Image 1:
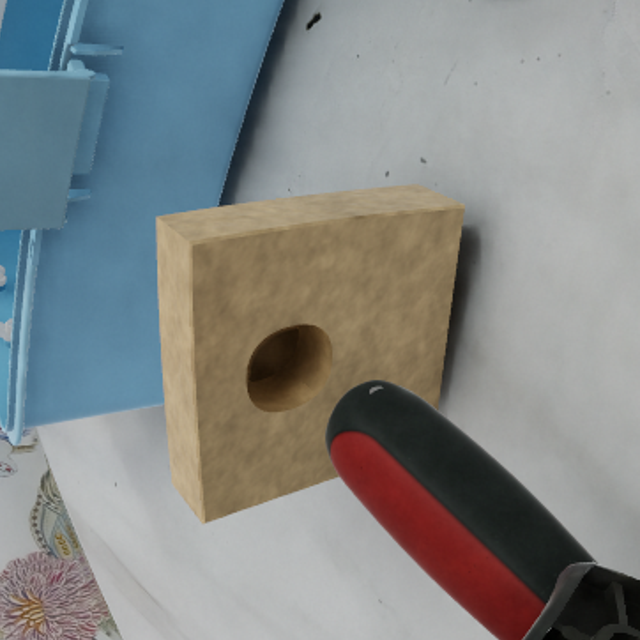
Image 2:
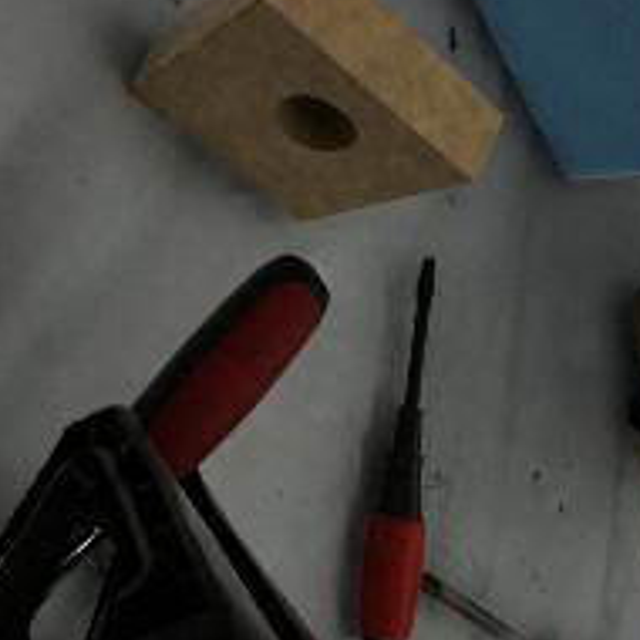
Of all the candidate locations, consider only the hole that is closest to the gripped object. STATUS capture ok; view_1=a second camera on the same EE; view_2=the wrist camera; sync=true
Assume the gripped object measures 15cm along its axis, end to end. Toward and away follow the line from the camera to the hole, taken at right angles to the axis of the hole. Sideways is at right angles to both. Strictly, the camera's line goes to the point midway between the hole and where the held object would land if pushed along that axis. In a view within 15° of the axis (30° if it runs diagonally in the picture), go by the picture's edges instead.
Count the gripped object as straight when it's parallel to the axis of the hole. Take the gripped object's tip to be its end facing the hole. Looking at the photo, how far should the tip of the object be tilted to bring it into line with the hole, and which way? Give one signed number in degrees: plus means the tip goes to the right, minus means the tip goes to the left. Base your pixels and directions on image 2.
-17°
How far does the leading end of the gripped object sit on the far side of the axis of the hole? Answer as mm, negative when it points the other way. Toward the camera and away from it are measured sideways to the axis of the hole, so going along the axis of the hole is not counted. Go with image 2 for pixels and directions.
-2
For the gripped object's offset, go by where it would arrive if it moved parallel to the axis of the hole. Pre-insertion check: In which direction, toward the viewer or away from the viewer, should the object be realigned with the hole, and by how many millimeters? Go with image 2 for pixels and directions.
Away from the viewer, 2 mm
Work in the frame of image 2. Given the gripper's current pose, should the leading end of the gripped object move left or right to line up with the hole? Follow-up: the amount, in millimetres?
Left, 13 mm
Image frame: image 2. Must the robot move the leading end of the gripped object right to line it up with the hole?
No
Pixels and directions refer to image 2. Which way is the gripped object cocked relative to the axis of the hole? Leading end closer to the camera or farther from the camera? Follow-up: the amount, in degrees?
Farther, 1°
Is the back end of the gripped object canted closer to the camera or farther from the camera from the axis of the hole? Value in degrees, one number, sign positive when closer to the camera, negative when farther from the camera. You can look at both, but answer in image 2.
1
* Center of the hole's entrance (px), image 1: (290, 369)
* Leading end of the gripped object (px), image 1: (349, 405)
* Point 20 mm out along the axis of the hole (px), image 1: (341, 412)
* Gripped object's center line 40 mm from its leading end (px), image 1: (516, 575)
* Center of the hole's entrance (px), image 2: (313, 124)
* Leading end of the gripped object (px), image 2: (309, 271)
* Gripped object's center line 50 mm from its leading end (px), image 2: (148, 446)
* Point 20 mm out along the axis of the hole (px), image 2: (278, 197)
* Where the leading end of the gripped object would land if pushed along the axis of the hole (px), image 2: (368, 143)
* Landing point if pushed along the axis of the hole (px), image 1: (258, 329)
